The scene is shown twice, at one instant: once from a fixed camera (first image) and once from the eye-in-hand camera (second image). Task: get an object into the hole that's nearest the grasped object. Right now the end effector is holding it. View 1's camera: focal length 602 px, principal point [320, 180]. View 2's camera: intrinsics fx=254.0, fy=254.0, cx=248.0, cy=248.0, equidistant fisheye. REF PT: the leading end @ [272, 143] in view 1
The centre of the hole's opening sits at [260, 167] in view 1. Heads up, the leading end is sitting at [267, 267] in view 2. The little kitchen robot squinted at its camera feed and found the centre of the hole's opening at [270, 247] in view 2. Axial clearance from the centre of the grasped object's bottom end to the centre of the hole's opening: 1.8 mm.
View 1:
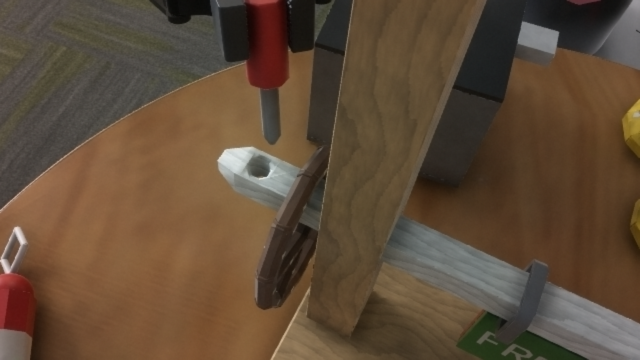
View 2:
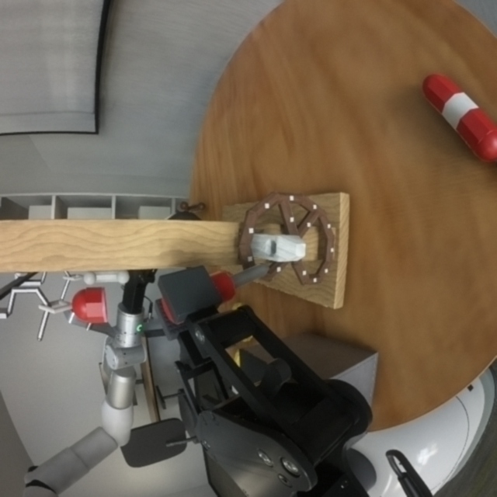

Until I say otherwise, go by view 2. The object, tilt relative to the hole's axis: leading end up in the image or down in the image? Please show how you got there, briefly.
Leading end at [267, 267]
30 mm back along its center line: [220, 287]
If it were straight, that would be at [213, 270]
The difference has a component of 16.3 px down in the image
At about 2.23 px/mm, that's 16.3 / 2.23 = 7.3 mm
Its rear end leans asin(7.3 / 30) = 14° that way, so its leading end points up in the image
Final answer: Up

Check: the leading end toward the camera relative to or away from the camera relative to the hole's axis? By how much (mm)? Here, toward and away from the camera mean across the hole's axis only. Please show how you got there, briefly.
View 2: leading end at [267, 267], hole at [270, 247]
View 1: leading end at [272, 143], hole at [260, 167]
Let g be the gap along the axis, d the offset away from view 2's camera, and s the offset downward in view 2
s ≈ 10.1 mm
In view 2 it looks 1.6 mm out along the axis: 0.81 g + 0.58 d - 0.03 s = 1.6
In view 1 it looks 4.6 mm across the axis (right is positive): 0.92 d + 0.39 s = 4.6
Solving: g = 1.8 mm, d = 0.7 mm
Final answer: 0.7 mm away

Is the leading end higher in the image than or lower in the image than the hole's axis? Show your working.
Leading end at [267, 267], hole at [270, 247]
Gap along the axis ≈ 1.8 mm
Pushed straight in, it lands at [270, 267]
Its miss has a component of 19.7 px down in the image
Scale that way ≈ 1.95 px/mm
Offset = 19.7 / 1.95 = 10.1 mm
Final answer: Lower

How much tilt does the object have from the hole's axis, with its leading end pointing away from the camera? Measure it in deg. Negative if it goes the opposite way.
9
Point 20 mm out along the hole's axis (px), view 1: [259, 134]
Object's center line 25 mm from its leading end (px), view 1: [268, 83]
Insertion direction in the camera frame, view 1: [-0.07, 0.52, 0.85]
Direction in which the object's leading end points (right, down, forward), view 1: [0.00, 0.74, 0.68]
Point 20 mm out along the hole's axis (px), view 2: [236, 248]
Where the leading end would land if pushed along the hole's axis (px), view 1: [272, 145]

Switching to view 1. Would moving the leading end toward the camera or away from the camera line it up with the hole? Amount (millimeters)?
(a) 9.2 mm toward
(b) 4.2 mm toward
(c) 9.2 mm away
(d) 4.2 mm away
a

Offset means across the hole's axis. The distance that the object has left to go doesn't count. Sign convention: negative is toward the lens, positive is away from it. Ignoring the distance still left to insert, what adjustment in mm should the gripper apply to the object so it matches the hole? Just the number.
-9.2
